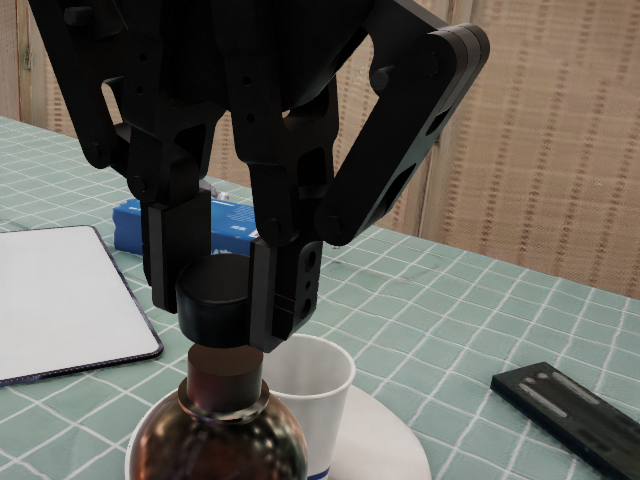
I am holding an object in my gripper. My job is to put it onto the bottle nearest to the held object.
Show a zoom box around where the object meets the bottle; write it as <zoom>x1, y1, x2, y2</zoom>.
<zoom>140, 260, 300, 420</zoom>
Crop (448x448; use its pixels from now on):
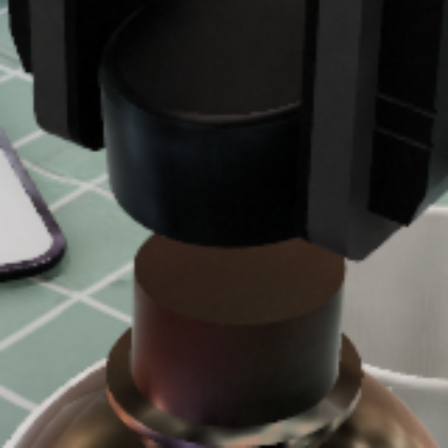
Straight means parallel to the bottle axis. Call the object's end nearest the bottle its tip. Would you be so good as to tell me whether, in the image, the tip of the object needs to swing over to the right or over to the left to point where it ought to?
It needs to swing 4.8° over to the left.
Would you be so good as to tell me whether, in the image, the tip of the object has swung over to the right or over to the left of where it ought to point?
It has swung 4.8° over to the right.
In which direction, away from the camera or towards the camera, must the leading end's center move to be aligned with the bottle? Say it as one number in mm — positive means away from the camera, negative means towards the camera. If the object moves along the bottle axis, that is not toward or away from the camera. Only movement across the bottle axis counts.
0.2
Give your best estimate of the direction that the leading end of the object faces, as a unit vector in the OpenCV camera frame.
[-0.02, 0.86, 0.51]
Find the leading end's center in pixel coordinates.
x=242, y=163
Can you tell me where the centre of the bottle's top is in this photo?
x=240, y=264
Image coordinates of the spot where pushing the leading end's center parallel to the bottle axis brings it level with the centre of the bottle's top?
x=237, y=265
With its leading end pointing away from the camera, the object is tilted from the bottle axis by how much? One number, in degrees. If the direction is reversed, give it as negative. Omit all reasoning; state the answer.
8.3
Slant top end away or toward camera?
away
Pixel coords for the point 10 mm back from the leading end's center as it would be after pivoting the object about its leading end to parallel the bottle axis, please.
x=246, y=86
